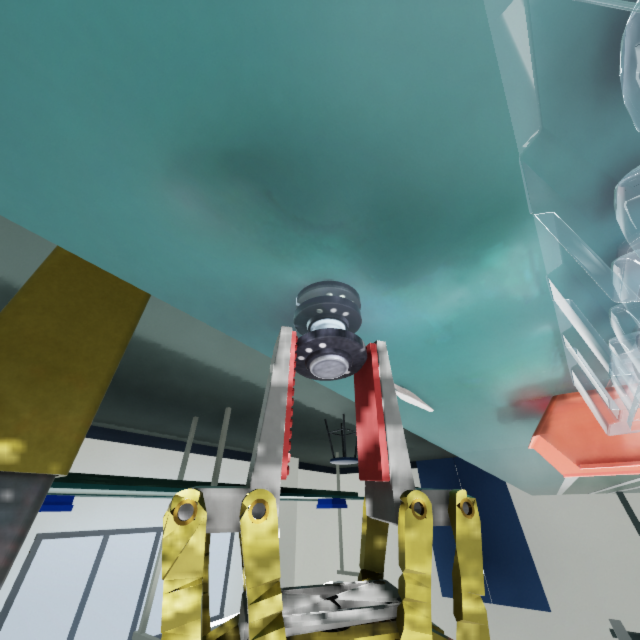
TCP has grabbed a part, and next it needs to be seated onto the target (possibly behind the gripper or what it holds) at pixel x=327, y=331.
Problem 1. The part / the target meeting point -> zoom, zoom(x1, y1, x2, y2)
zoom(270, 280, 390, 400)
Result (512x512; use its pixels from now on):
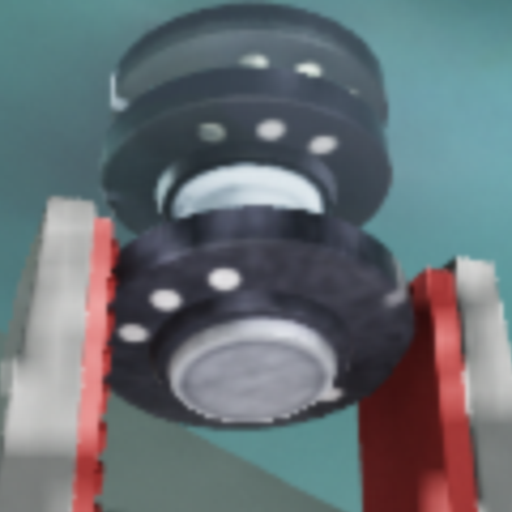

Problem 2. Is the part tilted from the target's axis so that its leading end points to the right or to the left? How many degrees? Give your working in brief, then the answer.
Leading end at (248, 308)
10 mm back along its center line: (253, 384)
If it were straight, that would be at (250, 390)
The difference has a component of 2.9 px to the right
At about 9.29 px/mm, that's 2.9 / 9.29 = 0.3 mm
Its tail end leans asin(0.3 / 10) = 2° that way, so its leading end points to the left
=> left, 2°

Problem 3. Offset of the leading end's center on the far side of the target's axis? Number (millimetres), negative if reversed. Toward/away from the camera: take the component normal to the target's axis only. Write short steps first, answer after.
Leading end at (248, 308), target at (247, 221)
Gap along the axis ≈ 13.6 mm
Pushed straight on, it lands at (245, 208)
Its miss has a component of 13.2 px nearer to the camera
Scale that way ≈ 4.5 px/mm
Offset = 13.2 / 4.5 = 2.9 mm
=> -2.9

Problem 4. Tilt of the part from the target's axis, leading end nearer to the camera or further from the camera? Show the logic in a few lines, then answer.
Leading end at (248, 308)
10 mm back along its center line: (253, 384)
If it were straight, that would be at (250, 390)
The difference has a component of 5.3 px nearer to the camera
At about 3.91 px/mm, that's 5.3 / 3.91 = 1.4 mm
Its tail end leans asin(1.4 / 10) = 8° that way, so its leading end points further from the camera
=> further
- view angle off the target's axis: 57°
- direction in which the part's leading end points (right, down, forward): [-0.03, -0.73, 0.68]
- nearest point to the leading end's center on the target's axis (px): (250, 320)
